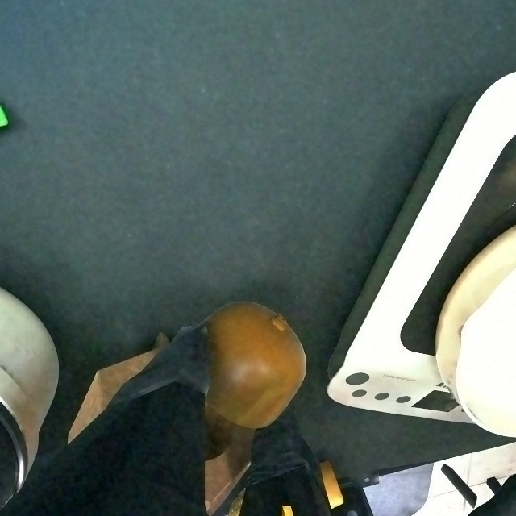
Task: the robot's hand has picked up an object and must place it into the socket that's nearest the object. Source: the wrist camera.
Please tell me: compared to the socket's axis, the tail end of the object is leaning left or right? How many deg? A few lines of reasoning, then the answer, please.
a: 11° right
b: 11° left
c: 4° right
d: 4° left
Leading end at [230, 375]
30 mm back along its center line: [282, 323]
If it were straight, that would be at [268, 314]
The difference has a component of 16.4 px right
At about 2.82 px/mm, that's 16.4 / 2.82 = 5.8 mm
Its tail end leans asin(5.8 / 30) = 11° that way, so its leading end points left
Final answer: a
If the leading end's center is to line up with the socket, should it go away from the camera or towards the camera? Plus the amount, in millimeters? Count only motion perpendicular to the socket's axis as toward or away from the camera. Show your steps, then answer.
Leading end at [230, 375], socket at [183, 408]
Gap along the axis ≈ 33.5 mm
Pushed straight in, it lands at [193, 434]
Its miss has a component of 16.3 px towards the camera
Scale that way ≈ 1.84 px/mm
Offset = 16.3 / 1.84 = 8.9 mm
Final answer: 8.9 mm away
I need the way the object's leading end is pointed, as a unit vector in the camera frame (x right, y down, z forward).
[-0.64, 0.72, 0.27]
